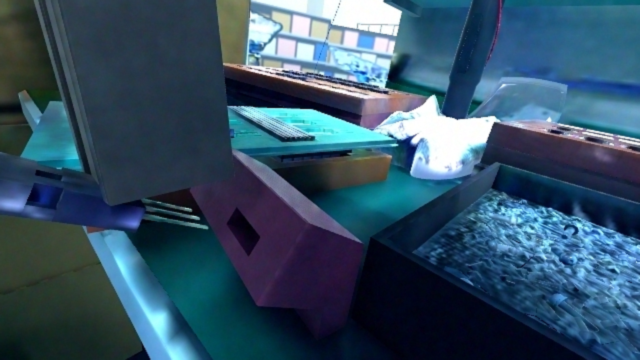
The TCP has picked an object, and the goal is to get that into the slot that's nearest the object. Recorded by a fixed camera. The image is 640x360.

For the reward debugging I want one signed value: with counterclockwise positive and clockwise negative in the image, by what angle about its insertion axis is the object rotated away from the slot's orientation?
7°
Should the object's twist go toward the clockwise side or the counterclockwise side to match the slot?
clockwise
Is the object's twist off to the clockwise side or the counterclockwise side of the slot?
counterclockwise
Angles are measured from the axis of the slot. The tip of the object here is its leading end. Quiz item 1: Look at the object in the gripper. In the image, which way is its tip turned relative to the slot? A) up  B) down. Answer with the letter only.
A
